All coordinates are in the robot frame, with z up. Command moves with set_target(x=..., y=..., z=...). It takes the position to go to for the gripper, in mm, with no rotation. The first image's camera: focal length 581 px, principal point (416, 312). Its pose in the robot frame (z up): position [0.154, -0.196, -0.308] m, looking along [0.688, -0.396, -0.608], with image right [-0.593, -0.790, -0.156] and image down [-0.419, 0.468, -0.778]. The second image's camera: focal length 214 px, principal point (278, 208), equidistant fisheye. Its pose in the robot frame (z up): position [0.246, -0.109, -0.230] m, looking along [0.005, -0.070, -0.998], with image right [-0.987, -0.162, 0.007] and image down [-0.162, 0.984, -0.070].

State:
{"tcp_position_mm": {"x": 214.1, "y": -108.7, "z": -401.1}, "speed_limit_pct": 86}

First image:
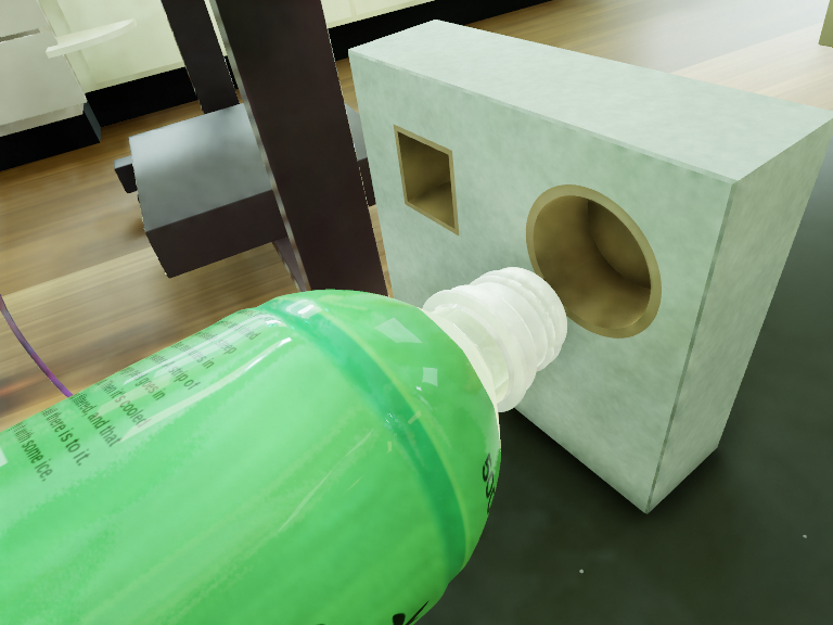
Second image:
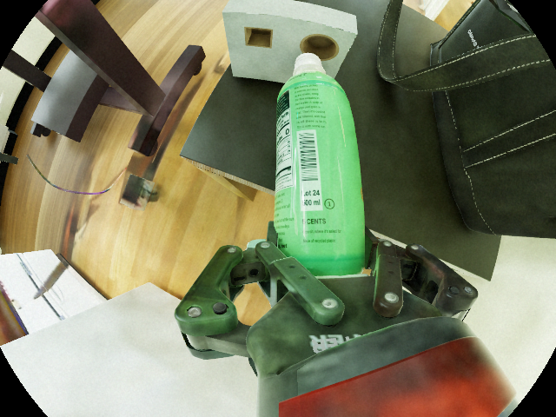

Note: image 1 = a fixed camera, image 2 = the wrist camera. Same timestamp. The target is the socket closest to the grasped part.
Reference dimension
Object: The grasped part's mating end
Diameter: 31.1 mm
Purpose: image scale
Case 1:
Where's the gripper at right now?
{"x": 214.1, "y": -108.7, "z": -401.1}
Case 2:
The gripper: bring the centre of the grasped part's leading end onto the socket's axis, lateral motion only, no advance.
set_target(x=204.6, y=-108.7, z=-388.5)
